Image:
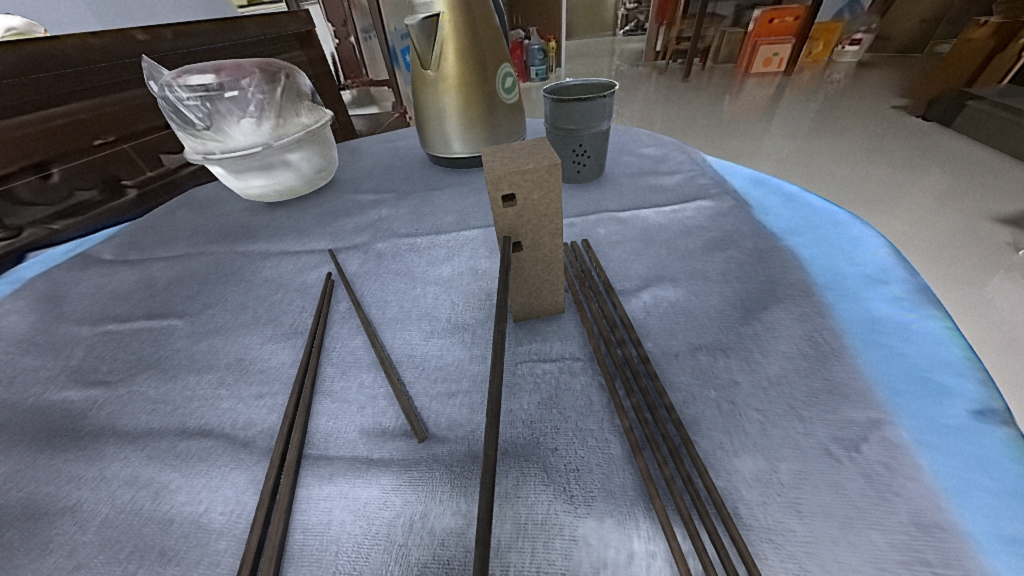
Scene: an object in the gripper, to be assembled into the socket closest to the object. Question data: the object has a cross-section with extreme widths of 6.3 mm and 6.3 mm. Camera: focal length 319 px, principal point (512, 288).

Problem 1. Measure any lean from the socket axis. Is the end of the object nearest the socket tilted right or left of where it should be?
right

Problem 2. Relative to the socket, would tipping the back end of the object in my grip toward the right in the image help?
Yes

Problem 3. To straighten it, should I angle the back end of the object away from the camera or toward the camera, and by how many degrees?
Toward the camera, 11 degrees

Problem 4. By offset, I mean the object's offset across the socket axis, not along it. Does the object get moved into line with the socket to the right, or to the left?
right

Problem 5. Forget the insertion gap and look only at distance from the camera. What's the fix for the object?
Move it away from the camera.

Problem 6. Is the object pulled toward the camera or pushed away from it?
pulled

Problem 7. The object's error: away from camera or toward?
Toward the camera.
